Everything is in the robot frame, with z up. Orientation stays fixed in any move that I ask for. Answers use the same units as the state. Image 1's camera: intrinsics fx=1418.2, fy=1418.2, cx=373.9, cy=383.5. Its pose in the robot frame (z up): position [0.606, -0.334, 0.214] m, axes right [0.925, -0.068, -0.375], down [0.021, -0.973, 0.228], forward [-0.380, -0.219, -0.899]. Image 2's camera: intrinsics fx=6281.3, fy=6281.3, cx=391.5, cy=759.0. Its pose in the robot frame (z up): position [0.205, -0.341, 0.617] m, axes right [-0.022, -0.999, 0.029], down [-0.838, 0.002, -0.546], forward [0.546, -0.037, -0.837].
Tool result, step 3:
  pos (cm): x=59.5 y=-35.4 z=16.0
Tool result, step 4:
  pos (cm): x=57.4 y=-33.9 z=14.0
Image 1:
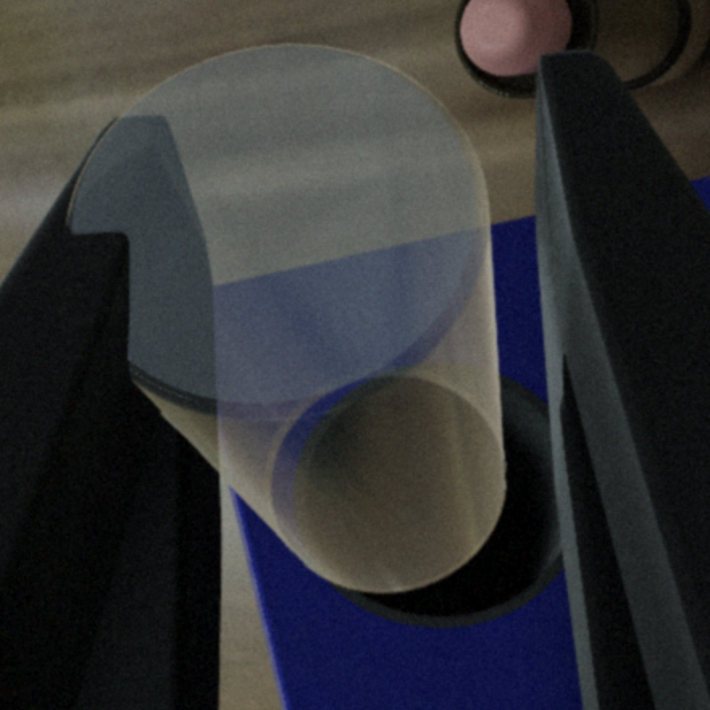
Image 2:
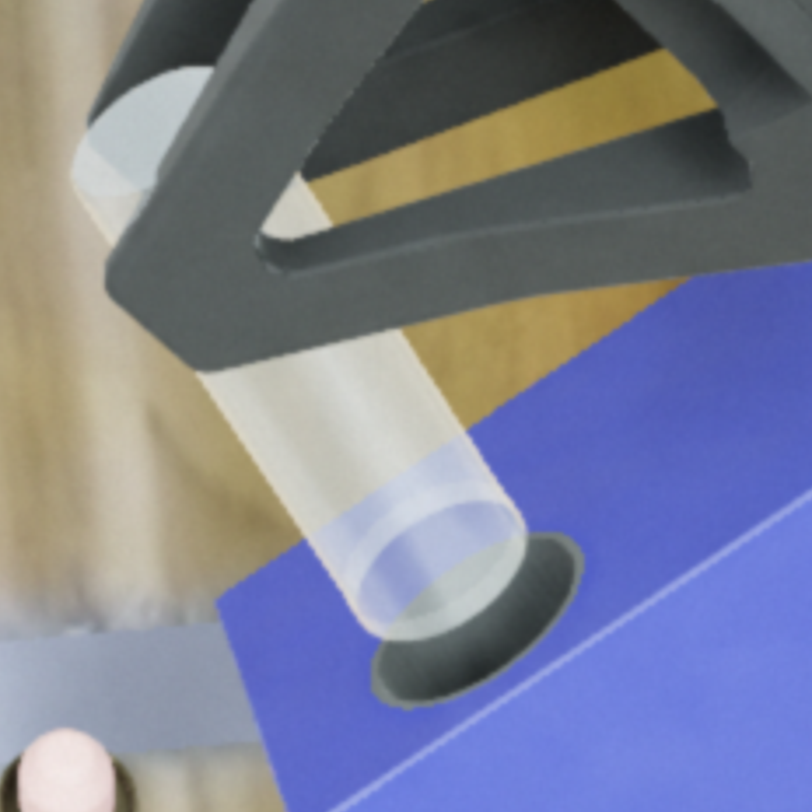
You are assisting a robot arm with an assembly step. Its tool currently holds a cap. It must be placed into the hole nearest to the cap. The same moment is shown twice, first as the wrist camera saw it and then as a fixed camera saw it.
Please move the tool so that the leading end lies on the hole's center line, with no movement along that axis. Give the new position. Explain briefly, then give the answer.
Now at x=57.4 y=-33.9 z=14.0
Move by x=0.5 y=0.1 z=-0.3
x: 57.4 + 0.5 = 57.9
y: -33.9 + 0.1 = -33.8
z: 14.0 - 0.3 = 13.7
So: x=57.9 y=-33.8 z=13.7
